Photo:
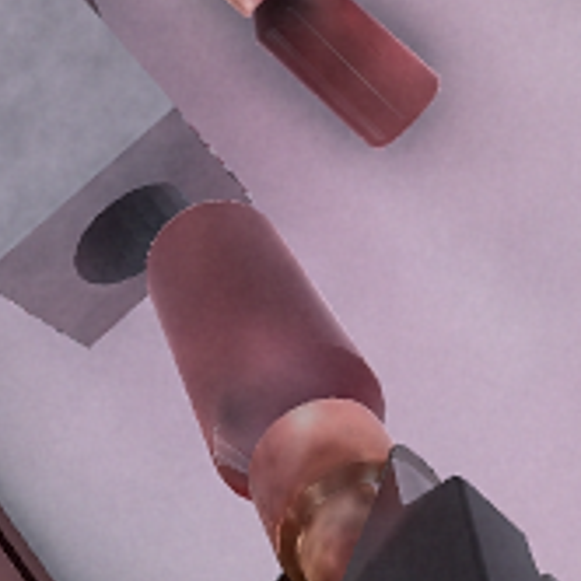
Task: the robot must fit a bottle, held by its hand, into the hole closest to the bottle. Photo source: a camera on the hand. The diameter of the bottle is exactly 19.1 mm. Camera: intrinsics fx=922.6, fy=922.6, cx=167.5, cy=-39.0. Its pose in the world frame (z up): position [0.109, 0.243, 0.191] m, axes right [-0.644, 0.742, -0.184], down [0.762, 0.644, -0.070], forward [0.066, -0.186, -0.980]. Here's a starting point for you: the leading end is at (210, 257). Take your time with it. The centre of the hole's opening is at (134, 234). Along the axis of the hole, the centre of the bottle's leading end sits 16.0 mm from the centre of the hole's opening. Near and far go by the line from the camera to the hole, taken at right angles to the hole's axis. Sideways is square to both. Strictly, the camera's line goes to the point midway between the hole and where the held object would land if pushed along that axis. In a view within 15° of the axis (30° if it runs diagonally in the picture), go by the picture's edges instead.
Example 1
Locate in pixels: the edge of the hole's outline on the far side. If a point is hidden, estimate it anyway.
(156, 262)
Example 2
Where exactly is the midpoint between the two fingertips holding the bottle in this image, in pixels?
(363, 522)
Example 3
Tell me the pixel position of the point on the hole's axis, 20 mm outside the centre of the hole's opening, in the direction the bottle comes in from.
(206, 338)
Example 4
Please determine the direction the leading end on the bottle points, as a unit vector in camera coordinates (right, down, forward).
[-0.24, -0.24, 0.94]
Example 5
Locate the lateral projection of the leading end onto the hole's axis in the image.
(190, 315)
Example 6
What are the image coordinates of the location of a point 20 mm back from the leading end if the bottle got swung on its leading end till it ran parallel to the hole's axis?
(303, 379)
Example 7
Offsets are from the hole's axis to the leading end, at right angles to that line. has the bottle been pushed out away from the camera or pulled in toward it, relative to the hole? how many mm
pulled in toward the camera, 9.0 mm
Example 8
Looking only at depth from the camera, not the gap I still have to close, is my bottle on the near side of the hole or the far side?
It's on the near side.
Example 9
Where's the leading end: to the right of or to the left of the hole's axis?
Right
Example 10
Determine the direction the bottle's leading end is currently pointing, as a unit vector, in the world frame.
[0.03, -0.51, -0.86]
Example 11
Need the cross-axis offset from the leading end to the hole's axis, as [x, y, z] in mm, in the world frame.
[9.4, 3.4, -5.2]
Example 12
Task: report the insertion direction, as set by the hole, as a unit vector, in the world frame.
[0.00, -0.83, -0.55]
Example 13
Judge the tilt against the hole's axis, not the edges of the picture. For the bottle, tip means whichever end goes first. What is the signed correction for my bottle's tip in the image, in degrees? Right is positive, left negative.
-6.8°
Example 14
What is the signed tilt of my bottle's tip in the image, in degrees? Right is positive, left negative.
6.8°
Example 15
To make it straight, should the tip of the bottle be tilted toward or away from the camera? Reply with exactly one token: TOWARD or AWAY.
TOWARD
